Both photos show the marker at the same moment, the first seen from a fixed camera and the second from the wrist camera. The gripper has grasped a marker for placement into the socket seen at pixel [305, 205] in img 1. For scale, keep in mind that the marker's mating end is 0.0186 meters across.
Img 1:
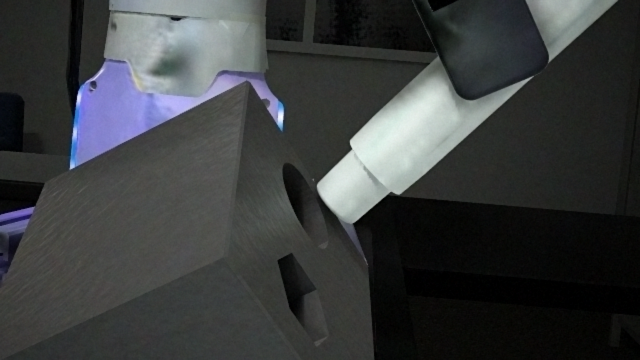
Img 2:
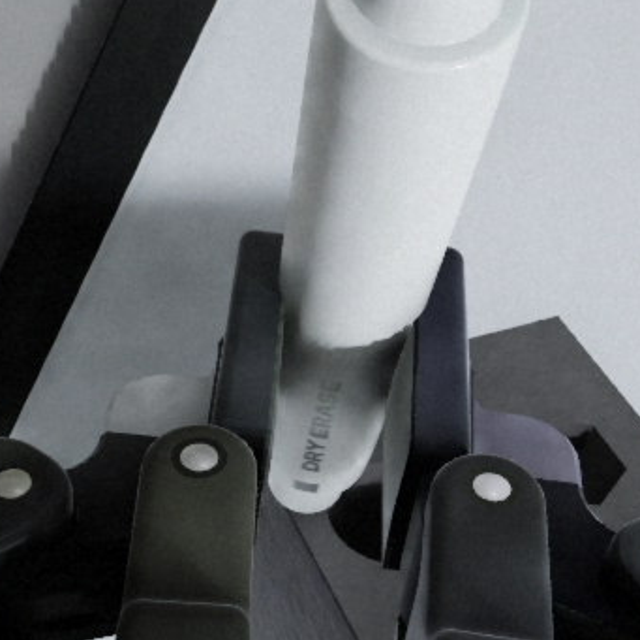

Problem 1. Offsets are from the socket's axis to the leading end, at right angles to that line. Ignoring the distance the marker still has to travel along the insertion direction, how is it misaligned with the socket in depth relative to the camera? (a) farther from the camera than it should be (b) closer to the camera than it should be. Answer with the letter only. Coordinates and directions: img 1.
a
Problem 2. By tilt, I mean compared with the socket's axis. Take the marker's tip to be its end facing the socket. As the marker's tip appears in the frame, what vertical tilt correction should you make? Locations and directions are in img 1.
Tip tilted up
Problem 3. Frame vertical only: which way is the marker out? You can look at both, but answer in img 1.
Toward the bottom
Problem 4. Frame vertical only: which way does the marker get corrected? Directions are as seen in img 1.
Toward the top
